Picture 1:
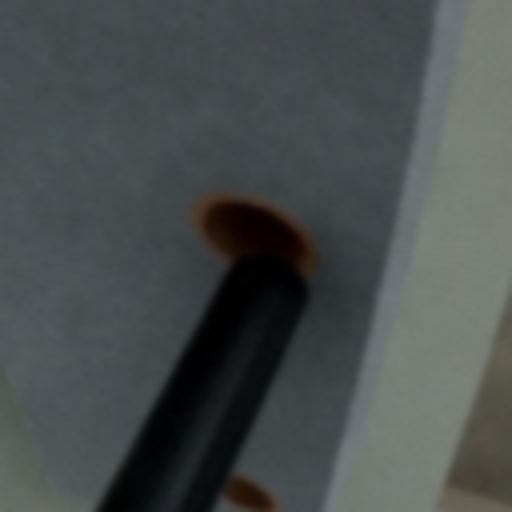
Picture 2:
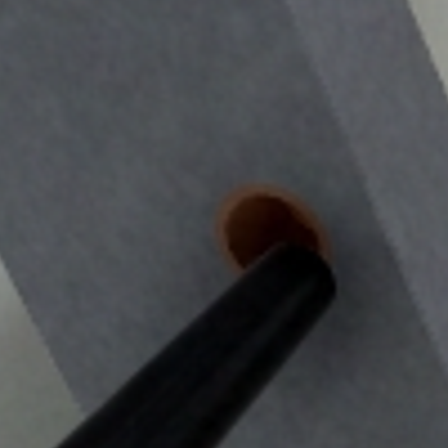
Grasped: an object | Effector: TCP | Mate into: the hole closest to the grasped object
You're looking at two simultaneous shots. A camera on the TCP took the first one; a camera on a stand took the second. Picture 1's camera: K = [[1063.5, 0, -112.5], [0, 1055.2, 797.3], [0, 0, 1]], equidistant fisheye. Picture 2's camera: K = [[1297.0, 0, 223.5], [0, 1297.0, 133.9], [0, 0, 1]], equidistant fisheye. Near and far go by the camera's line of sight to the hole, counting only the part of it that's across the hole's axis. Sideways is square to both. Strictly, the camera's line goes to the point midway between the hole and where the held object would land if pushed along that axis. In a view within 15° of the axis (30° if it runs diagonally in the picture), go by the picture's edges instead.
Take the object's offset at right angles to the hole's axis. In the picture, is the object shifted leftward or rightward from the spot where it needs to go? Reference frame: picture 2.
It's shifted rightward.
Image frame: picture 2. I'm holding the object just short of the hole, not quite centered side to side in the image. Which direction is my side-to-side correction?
Leftward.
